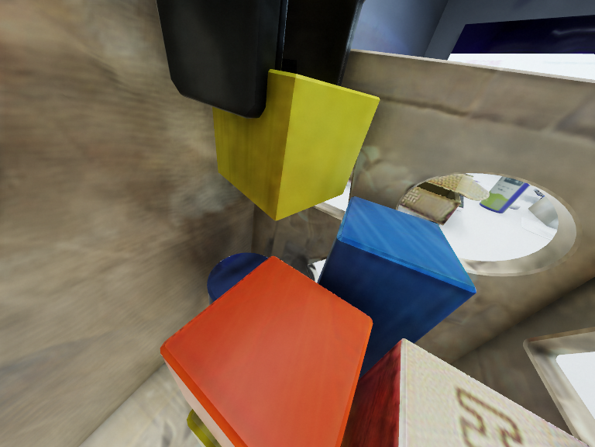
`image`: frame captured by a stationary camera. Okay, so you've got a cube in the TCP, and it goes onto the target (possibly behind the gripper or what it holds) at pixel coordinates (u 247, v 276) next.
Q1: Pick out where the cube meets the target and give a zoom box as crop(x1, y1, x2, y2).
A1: crop(100, 0, 420, 320)
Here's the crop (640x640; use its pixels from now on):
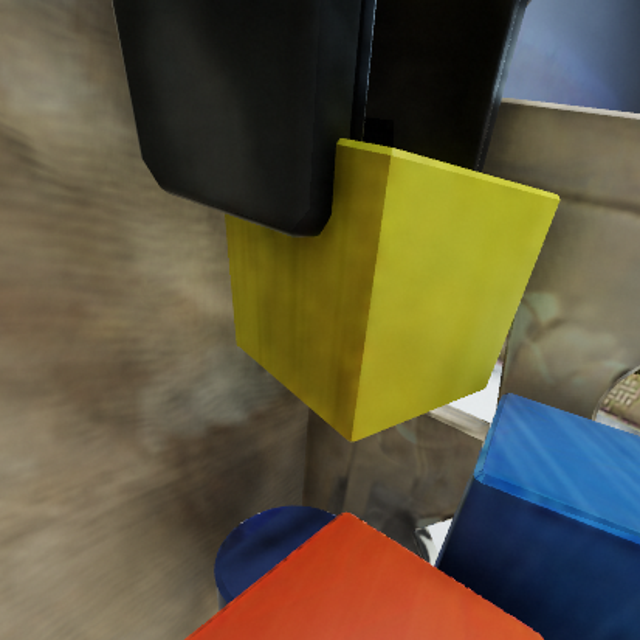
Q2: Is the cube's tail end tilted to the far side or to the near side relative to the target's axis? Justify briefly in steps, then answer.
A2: Lower end at (365, 368)
20 mm back along its center line: (385, 227)
If it were straight, that would be at (388, 227)
The difference has a component of 1.0 px to the near side
At about 0.73 px/mm, that's 1.0 / 0.73 = 1.4 mm
Its tail end leans asin(1.4 / 20) = 4° that way, so its lower end points to the far side
Answer: near side
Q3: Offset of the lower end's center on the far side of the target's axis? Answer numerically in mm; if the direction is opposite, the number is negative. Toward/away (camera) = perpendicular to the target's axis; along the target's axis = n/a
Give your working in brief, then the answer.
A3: Lower end at (365, 368), target at (294, 552)
Gap along the axis ≈ 38.2 mm
Pushed straight on, it lands at (339, 531)
Its miss has a component of 24.3 px to the far side
Scale that way ≈ 3.74 px/mm
Offset = 24.3 / 3.74 = 6.5 mm
Answer: 6.5
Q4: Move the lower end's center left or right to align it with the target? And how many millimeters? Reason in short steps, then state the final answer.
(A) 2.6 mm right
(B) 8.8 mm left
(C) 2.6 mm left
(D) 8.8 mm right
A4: Lower end at (365, 368), target at (294, 552)
Gap along the axis ≈ 38.2 mm
Pushed straight on, it lands at (339, 531)
Its miss has a component of 42.6 px right
Scale that way ≈ 4.83 px/mm
Offset = 42.6 / 4.83 = 8.8 mm
Answer: B
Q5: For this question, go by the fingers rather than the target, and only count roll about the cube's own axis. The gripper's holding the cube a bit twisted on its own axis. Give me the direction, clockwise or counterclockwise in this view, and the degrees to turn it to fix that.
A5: Counterclockwise, 17°
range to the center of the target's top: 7.8 cm
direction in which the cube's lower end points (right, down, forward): [-0.18, 0.78, 0.60]
